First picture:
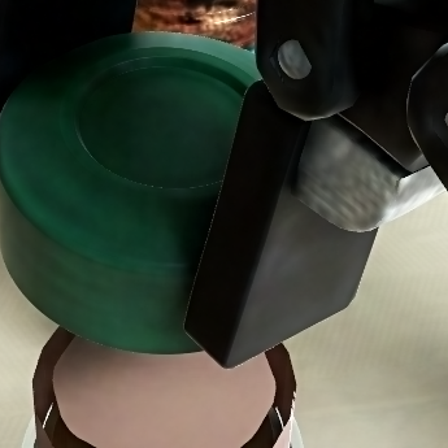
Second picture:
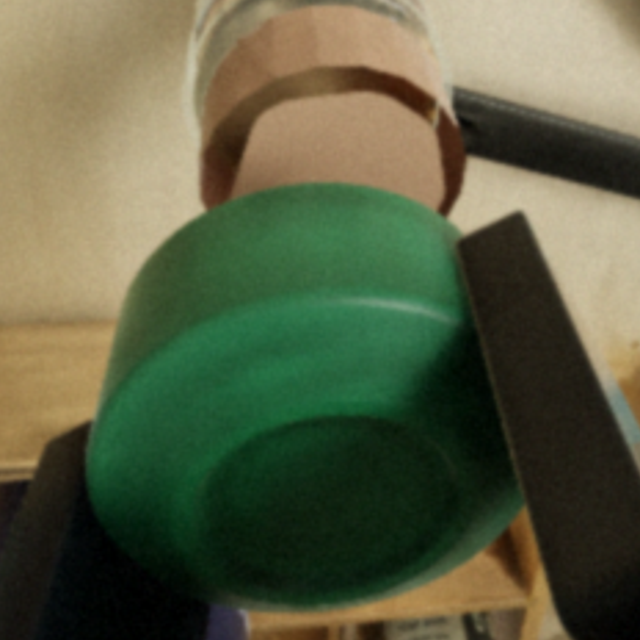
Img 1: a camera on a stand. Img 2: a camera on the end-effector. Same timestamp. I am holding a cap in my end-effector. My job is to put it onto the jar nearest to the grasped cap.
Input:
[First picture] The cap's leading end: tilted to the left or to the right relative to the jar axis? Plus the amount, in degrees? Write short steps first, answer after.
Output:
Leading end at [159, 230]
10 mm back along its center line: [164, 174]
If it were straight, that would be at [159, 174]
The difference has a component of 5.2 px to the right
At about 8.16 px/mm, that's 5.2 / 8.16 = 0.6 mm
Its tail end leans asin(0.6 / 10) = 3° that way, so its leading end points to the left
=> left, 3 deg
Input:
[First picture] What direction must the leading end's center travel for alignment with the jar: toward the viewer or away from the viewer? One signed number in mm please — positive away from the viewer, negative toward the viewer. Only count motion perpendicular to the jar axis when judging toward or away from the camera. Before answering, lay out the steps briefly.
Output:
The first picture: leading end at [159, 230], jar at [164, 377]
The second picture: leading end at [311, 337], jar at [337, 186]
Let g be the gap along the axis, d the offset away from the first picture's camera, and s the offset to the right in the first picture
s ≈ -1.0 mm
In the first picture it looks 18.4 mm out along the axis: 0.61 g + 0.8 d = 18.4
In the second picture it looks 15.1 mm out along the axis: 0.65 g - 0.23 d - 0.73 s = 15.1
Solving: g = 23.8 mm, d = 4.8 mm
=> -4.8
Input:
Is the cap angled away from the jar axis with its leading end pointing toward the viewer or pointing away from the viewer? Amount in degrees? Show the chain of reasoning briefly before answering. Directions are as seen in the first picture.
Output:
If it were straight, the cap would be seen about 43° from end-on
It's seen about 43° from end-on
Its tail end leans 43 - 43 = 0°
=> 0 deg
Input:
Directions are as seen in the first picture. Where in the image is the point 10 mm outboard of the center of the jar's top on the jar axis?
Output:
[165, 330]
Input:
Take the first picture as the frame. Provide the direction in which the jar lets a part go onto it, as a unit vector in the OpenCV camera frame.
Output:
[-0.06, 0.75, 0.66]
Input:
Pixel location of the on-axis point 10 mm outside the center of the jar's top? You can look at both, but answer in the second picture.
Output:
[345, 240]
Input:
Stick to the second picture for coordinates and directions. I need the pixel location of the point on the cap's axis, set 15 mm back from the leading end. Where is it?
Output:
[323, 465]
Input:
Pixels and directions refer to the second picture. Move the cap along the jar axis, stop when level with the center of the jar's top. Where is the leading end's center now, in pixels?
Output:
[299, 189]
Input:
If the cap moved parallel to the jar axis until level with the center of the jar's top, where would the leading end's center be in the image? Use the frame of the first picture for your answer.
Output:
[158, 349]
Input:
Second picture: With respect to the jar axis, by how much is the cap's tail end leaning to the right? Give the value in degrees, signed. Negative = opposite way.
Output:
1
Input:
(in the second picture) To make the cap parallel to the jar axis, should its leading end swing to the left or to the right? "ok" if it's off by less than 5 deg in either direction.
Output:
ok
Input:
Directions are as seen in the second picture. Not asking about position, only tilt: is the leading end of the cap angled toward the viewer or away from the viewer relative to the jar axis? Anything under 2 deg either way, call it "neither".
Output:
away
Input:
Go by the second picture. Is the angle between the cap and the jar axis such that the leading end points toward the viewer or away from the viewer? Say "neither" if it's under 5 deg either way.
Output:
neither
